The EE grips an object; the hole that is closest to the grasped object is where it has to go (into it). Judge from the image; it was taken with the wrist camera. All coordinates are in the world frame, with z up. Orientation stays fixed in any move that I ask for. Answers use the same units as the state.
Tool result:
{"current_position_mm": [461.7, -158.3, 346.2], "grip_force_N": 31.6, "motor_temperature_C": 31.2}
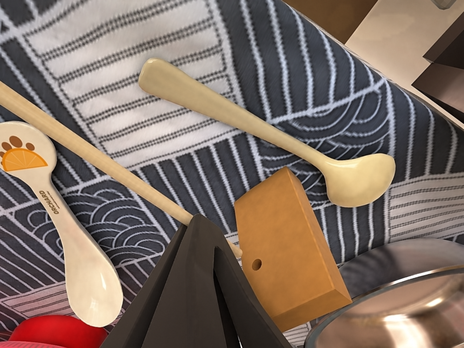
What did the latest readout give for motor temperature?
31.2 C
